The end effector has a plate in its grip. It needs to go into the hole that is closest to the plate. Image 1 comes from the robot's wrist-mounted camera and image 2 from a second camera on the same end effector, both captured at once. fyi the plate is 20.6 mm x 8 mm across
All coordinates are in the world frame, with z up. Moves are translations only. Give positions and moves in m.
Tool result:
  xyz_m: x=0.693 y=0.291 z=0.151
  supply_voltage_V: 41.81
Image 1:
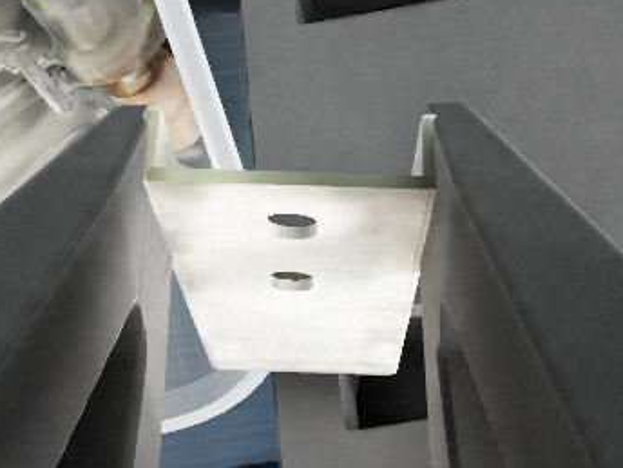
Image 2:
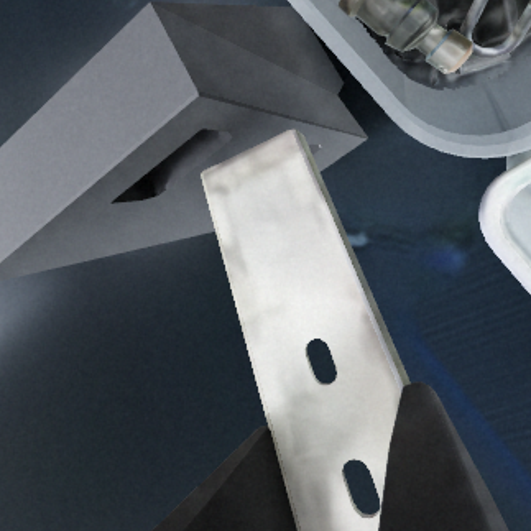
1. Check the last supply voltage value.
41.81 V

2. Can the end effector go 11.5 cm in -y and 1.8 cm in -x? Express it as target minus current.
x=-0.018 y=-0.115 z=0.000
